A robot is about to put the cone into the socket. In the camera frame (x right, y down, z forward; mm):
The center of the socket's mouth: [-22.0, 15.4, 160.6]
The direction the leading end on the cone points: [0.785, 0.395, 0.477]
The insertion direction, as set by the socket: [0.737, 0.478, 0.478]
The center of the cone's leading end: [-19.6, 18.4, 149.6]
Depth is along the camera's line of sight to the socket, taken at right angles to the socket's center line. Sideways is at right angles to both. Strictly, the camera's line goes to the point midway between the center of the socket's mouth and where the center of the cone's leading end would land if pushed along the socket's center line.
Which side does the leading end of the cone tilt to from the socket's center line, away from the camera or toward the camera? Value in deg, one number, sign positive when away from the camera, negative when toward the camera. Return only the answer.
-1
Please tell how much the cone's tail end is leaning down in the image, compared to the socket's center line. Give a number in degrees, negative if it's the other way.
5
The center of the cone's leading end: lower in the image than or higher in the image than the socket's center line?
lower
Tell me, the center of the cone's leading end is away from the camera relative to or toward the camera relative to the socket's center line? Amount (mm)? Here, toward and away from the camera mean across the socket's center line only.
toward, 11.0 mm
